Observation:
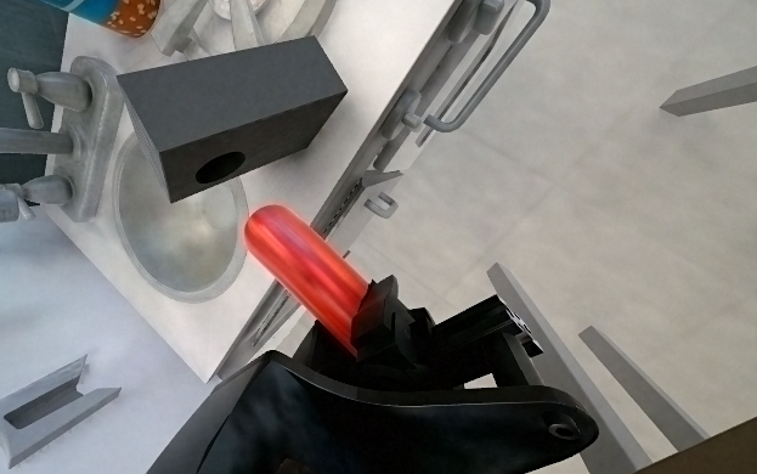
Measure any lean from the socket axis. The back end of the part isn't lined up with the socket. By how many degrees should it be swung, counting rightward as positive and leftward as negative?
-15°
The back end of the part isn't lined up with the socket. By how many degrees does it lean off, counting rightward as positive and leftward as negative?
+15°
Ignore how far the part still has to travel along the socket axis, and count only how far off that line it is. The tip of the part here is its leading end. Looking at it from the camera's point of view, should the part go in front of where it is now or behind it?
behind
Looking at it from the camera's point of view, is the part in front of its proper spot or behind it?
front
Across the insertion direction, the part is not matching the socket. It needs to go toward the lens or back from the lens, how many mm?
Back from the lens, 12.7 mm.
